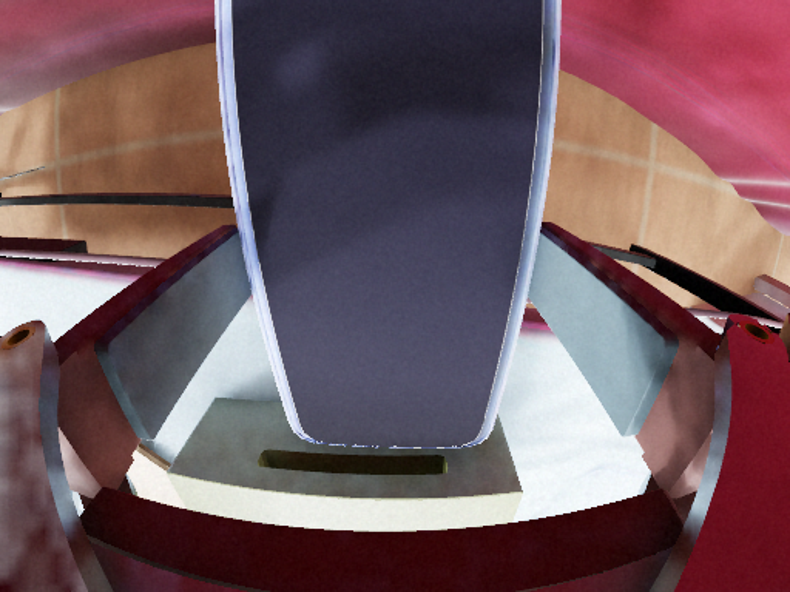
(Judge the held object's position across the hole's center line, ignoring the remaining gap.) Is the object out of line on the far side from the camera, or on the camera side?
On the far side from the camera, 2 mm.
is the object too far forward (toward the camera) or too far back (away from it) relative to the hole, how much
too far back, 2 mm
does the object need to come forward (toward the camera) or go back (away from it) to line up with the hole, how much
forward, 2 mm
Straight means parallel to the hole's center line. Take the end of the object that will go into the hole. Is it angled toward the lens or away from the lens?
Away from the lens
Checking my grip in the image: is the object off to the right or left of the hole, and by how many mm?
Right, 17 mm
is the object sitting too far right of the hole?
yes
